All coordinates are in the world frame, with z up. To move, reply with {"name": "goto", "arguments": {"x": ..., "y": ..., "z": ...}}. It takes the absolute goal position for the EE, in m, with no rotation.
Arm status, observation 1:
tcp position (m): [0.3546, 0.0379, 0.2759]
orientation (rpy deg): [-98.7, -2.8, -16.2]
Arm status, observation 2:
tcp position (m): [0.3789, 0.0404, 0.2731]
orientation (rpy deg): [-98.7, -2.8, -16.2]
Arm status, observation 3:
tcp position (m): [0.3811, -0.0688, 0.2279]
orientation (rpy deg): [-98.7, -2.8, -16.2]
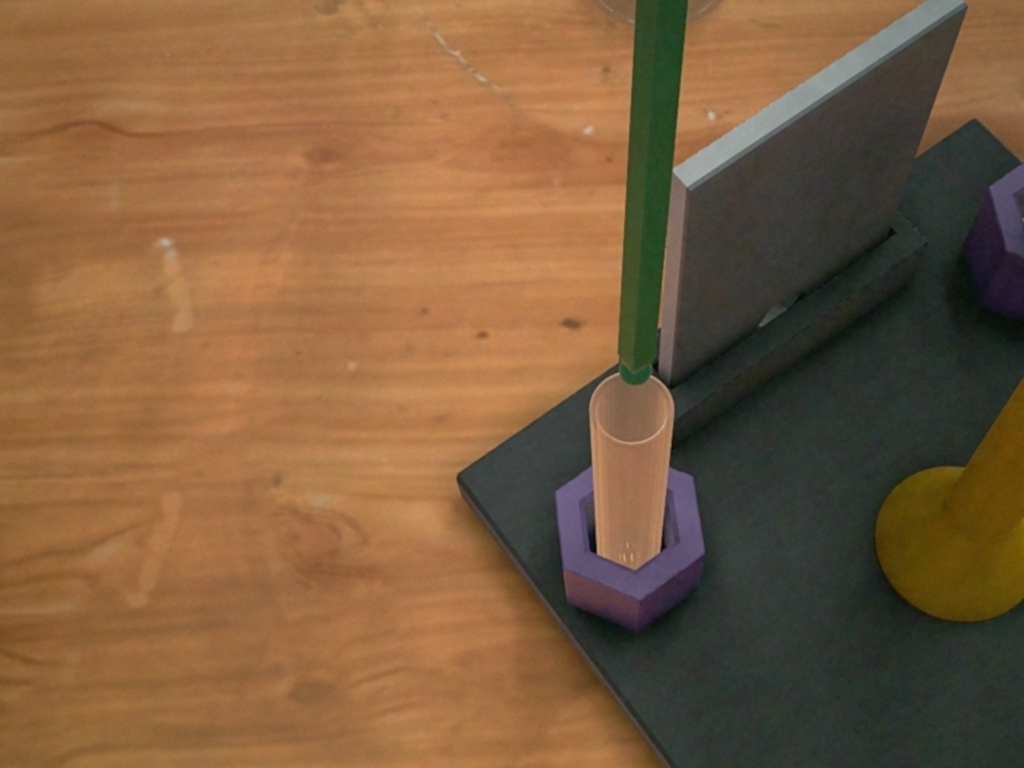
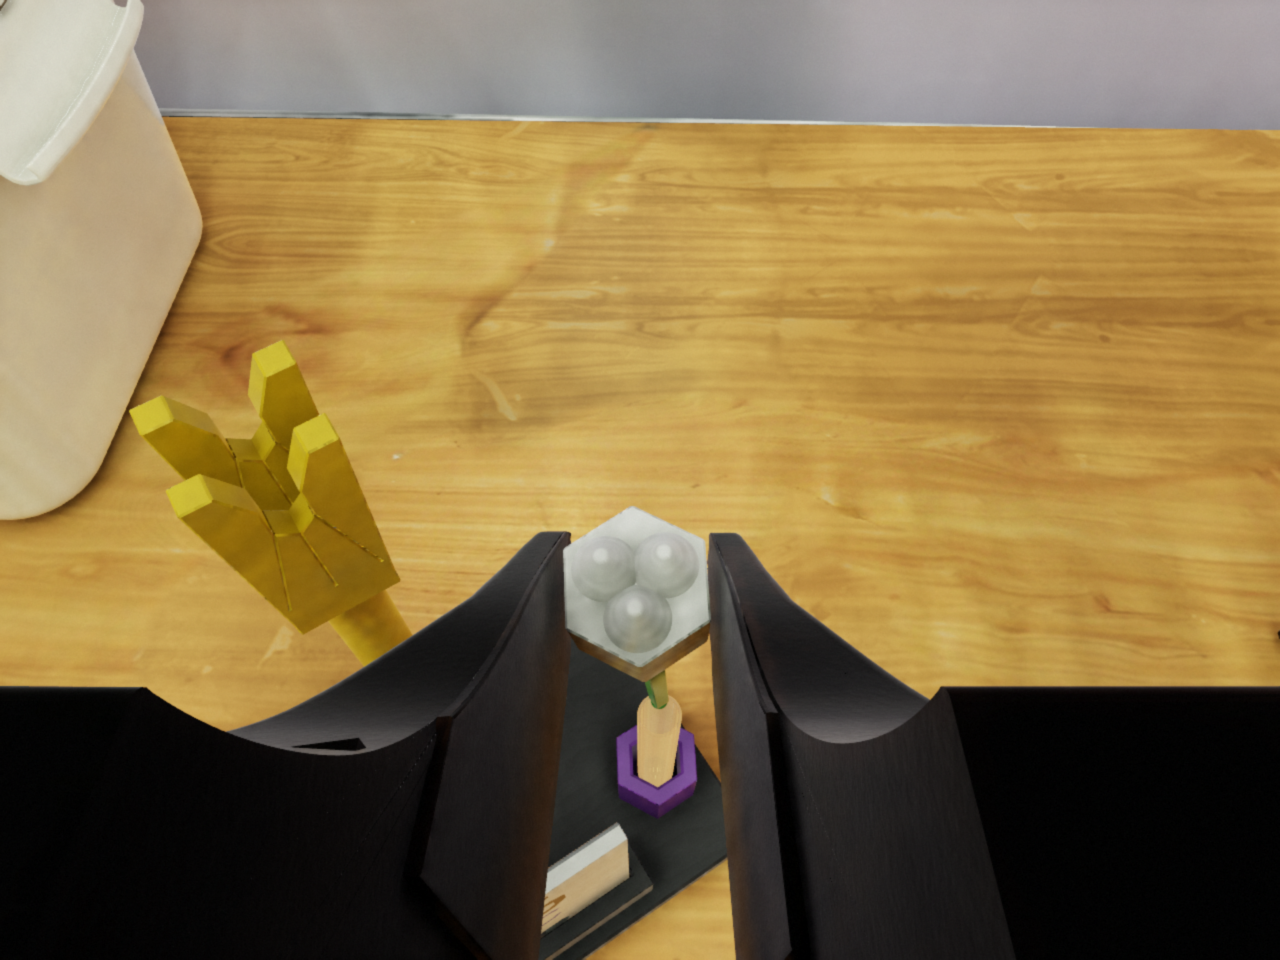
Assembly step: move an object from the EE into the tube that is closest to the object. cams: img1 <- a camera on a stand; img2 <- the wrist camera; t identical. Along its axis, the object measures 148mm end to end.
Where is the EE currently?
[0.3811, -0.0688, 0.2279]
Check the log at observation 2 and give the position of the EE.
[0.3789, 0.0404, 0.2731]
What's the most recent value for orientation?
[-98.7, -2.8, -16.2]
